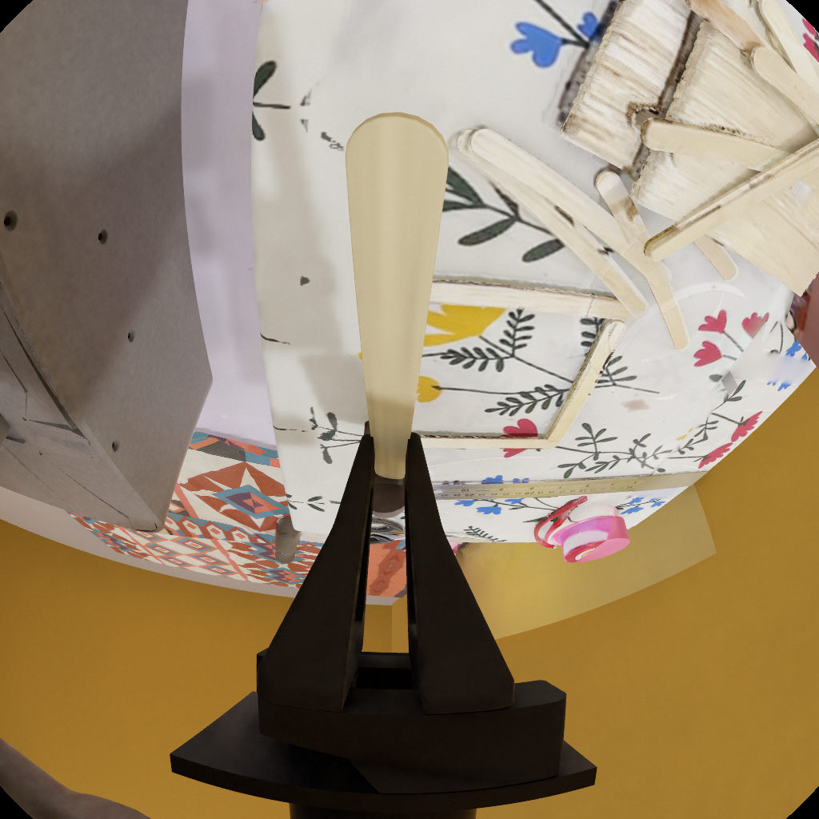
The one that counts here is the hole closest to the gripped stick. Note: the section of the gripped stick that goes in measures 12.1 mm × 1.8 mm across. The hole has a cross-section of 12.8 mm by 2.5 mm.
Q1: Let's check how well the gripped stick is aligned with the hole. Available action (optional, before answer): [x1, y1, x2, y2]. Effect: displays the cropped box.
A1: [340, 430, 440, 530]
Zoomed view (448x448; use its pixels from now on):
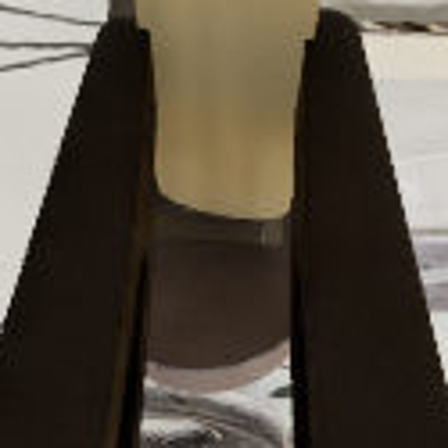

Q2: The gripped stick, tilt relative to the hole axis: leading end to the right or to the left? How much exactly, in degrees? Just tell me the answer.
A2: 0°

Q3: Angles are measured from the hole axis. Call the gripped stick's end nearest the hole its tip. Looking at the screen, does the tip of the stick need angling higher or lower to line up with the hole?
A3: Higher

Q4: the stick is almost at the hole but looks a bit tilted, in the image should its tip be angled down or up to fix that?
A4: its tip should be angled up.

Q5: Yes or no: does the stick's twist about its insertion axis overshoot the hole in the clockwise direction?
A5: Yes

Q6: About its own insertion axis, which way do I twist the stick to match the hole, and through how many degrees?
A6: Counterclockwise, through 8 degrees.

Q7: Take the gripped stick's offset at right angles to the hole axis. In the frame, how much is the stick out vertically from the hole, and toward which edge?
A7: 1.6 mm, toward the top edge

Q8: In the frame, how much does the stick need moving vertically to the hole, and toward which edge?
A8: 1.6 mm, toward the bottom edge

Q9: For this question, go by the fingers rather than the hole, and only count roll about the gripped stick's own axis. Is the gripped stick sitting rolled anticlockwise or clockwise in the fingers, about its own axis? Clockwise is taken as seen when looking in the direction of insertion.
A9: Clockwise
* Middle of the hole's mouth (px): [197, 226]
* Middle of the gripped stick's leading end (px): [224, 207]
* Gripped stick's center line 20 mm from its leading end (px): [224, 142]
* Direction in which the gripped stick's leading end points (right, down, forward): [-0.05, 0.43, 0.90]
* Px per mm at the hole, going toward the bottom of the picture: 10.6
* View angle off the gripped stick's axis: 15°

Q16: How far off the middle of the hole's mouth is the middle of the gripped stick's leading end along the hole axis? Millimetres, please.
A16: Unclear from nearly end-on: about 0 to 8 mm. A side view would settle it.
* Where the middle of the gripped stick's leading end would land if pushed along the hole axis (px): [224, 210]
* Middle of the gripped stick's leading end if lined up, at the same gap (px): [197, 223]
